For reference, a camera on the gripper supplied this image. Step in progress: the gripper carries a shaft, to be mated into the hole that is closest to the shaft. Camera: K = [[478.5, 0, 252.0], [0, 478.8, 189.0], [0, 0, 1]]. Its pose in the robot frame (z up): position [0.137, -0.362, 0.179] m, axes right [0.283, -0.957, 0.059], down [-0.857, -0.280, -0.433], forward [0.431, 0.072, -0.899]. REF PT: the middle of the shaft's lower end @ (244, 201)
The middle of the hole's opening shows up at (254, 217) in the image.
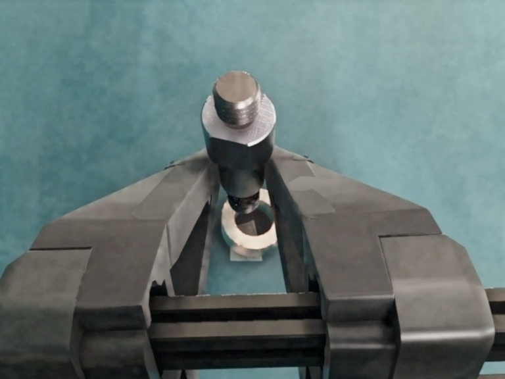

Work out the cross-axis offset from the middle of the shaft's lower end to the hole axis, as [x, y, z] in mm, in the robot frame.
[-1.8, -4.9, 0.0]
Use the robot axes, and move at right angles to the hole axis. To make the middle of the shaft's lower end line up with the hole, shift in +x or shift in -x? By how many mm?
2 mm -x
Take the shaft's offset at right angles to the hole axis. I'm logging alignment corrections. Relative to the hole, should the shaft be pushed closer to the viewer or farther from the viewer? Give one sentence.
It should be pushed closer to the viewer.
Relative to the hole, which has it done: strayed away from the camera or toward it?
away
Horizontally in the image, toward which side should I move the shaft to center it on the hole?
The right.
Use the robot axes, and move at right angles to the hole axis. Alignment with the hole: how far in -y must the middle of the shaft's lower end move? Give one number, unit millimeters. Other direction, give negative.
5
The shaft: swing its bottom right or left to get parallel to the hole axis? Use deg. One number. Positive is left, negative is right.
4
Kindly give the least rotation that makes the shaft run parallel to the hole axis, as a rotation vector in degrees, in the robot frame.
[4, 1, 0]
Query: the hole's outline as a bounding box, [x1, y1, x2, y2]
[234, 198, 274, 236]
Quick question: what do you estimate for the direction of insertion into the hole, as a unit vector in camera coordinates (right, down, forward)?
[-0.06, 0.43, 0.90]
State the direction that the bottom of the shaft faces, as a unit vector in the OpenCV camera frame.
[0.01, 0.44, 0.90]
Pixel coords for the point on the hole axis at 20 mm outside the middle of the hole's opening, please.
(257, 195)
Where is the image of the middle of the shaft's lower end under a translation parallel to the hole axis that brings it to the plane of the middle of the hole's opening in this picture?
(243, 209)
